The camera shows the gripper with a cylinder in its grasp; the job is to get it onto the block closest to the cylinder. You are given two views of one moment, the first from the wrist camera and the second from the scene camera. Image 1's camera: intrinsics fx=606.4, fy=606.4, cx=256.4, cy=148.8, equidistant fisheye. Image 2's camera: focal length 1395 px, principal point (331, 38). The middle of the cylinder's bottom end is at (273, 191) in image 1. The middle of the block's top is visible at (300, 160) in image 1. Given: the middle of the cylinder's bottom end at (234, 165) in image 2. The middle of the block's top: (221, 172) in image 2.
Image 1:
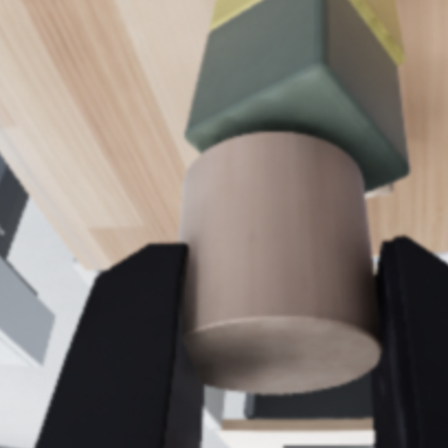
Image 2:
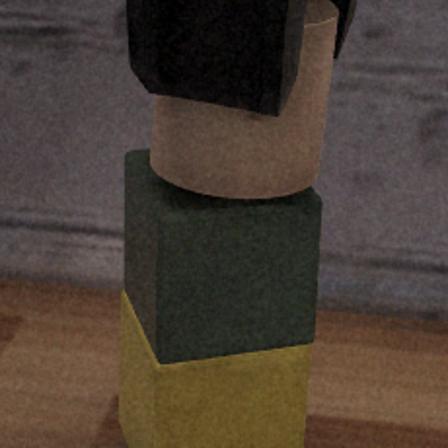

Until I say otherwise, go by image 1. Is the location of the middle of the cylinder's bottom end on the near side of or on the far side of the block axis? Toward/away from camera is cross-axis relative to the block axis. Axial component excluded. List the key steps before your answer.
Image 1: leading end at (273, 191), block at (300, 160)
Image 2: leading end at (234, 165), block at (221, 172)
Let g be the gap along the axis, d the offset away from image 1's camera, and s the offset to the right in image 1
s ≈ -4.0 mm
In image 1 it looks 5.1 mm out along the axis: 0.75 g + 0.66 d + 0.02 s = 5.1
In image 2 it looks 2.2 mm across the axis (right is positive): 0.94 d + 0.34 s = 2.2
Solving: g = 3.6 mm, d = 3.8 mm
Answer: far side
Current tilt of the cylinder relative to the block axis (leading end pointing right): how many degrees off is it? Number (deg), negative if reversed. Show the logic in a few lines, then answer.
Leading end at (273, 191)
20 mm back along its center line: (275, 306)
If it were straight, that would be at (264, 304)
The difference has a component of 10.2 px right
At about 7.2 px/mm, that's 10.2 / 7.2 = 1.4 mm
Its rear end leans asin(1.4 / 20) = 4° that way, so its leading end points left
Answer: -4
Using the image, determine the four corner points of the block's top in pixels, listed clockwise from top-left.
(178, 139), (323, 66), (415, 179), (282, 229)
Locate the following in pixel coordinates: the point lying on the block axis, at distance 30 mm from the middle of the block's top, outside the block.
(292, 336)
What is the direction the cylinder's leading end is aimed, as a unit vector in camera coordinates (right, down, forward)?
[0.00, -0.76, 0.65]
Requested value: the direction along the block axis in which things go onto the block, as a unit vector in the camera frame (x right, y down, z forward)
[0.07, -0.74, 0.67]
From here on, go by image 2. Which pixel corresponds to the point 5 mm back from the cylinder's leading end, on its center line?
(237, 137)
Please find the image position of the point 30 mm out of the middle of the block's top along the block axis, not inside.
(228, 5)
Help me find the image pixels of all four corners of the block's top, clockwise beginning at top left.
(123, 147), (275, 134), (325, 197), (158, 214)
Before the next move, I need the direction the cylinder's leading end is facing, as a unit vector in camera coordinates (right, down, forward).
[-0.11, 0.96, 0.27]
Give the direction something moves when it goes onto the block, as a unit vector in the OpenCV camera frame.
[-0.07, 0.94, 0.33]
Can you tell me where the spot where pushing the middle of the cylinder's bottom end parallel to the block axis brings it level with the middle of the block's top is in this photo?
(233, 185)
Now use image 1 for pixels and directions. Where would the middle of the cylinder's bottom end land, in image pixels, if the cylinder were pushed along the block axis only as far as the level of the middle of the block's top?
(274, 174)
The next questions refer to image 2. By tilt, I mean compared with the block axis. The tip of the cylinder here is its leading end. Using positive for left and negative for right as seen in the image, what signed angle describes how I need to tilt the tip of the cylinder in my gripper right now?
-3°
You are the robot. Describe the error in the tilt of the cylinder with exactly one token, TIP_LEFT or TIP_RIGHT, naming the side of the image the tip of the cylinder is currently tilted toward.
TIP_LEFT
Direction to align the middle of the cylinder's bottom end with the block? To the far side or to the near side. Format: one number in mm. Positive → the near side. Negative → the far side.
-5.0
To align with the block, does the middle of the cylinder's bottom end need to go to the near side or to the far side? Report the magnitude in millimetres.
far side, 5.0 mm
